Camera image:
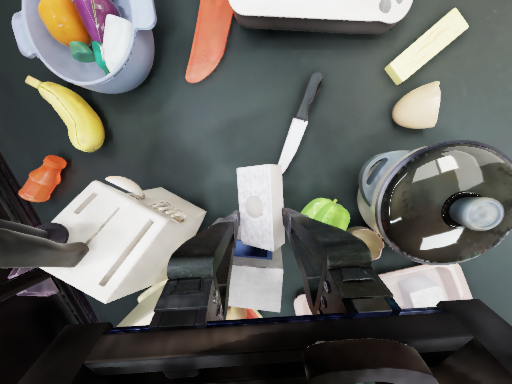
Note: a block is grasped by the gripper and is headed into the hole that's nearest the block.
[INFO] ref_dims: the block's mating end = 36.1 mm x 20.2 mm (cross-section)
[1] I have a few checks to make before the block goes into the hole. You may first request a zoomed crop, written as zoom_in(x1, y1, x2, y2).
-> zoom_in(200, 120, 360, 280)
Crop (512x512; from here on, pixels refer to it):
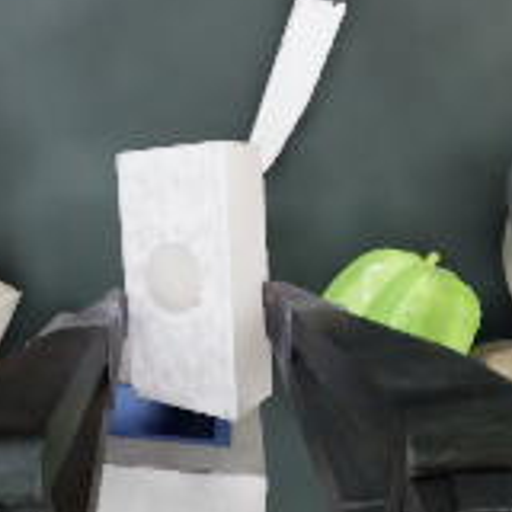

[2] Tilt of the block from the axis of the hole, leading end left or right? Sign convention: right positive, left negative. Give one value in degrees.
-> 6

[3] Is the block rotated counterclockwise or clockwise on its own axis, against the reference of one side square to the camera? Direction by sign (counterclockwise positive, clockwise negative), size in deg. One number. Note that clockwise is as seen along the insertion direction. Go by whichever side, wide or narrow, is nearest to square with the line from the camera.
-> -36

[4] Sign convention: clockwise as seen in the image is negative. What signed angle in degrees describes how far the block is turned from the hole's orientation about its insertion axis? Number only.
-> -31

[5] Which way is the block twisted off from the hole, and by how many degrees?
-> Clockwise, 31°

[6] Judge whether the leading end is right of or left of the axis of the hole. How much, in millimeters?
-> right, 16 mm

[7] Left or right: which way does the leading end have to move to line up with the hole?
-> left

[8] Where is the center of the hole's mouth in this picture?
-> [145, 409]

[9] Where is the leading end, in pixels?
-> [201, 395]

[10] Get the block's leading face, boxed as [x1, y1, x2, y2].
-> [132, 373, 273, 422]

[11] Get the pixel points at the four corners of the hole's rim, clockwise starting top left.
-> [88, 383], [216, 394], [214, 440], [62, 425]

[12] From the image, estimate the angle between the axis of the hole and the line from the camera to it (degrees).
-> 61 deg

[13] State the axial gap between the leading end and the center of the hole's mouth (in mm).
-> 6 mm

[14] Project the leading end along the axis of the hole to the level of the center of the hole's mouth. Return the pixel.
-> [200, 414]
